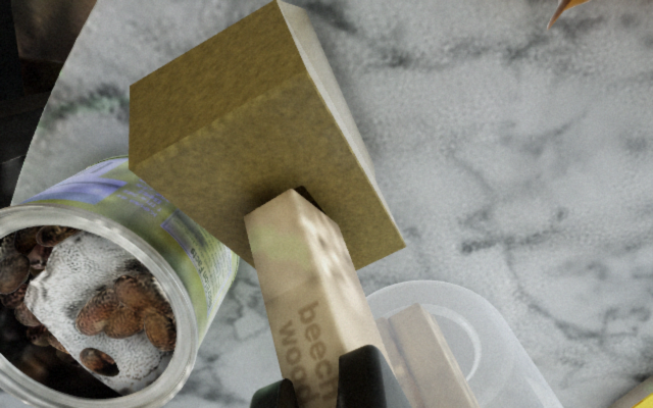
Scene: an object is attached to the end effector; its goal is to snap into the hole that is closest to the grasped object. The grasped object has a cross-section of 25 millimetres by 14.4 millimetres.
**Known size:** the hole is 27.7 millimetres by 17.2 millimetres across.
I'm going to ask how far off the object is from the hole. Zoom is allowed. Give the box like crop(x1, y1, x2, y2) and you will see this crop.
crop(120, 48, 480, 408)
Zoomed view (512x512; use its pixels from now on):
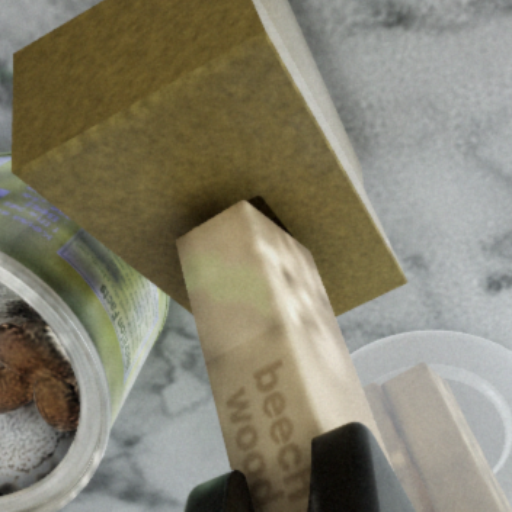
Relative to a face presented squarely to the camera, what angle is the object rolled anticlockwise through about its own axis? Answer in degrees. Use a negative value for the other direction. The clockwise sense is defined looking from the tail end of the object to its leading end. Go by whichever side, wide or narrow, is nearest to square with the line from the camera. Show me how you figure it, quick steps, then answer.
Across its leading end, its midline runs from (214, 263) to (280, 225)
Square to the camera, that would run from (208, 257) to (284, 232)
So it's rolled about 23° anticlockwise
Final answer: 23
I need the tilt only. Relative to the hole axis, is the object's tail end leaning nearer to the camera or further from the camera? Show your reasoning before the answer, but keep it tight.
If it were straight, the object would be seen about 52° from end-on
It's seen about 58° from end-on
Its tail end leans 58 - 52 = 6° further from the camera, so its leading end points nearer to the camera
Final answer: further
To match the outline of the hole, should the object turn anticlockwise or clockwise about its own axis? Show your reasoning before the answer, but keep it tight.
Across its leading end, its midline runs from (214, 263) to (280, 225)
Matched to the hole, that would run from (212, 261) to (282, 227)
So it's rolled about 7° anticlockwise
Final answer: clockwise
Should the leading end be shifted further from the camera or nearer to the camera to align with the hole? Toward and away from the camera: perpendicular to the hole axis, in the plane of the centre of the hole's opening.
further
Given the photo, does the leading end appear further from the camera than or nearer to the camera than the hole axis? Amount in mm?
nearer, 7.0 mm
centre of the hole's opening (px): (251, 254)
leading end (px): (246, 244)
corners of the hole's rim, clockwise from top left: (174, 238), (259, 194), (317, 267), (244, 303)
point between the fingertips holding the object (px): (305, 508)
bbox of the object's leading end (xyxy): [172, 196, 310, 284]
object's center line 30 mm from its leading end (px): (296, 401)
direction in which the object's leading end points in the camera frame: [-0.29, -0.79, 0.54]
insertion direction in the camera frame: [-0.27, -0.73, 0.63]
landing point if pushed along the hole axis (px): (243, 232)
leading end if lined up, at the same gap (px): (255, 266)
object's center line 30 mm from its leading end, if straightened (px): (290, 395)
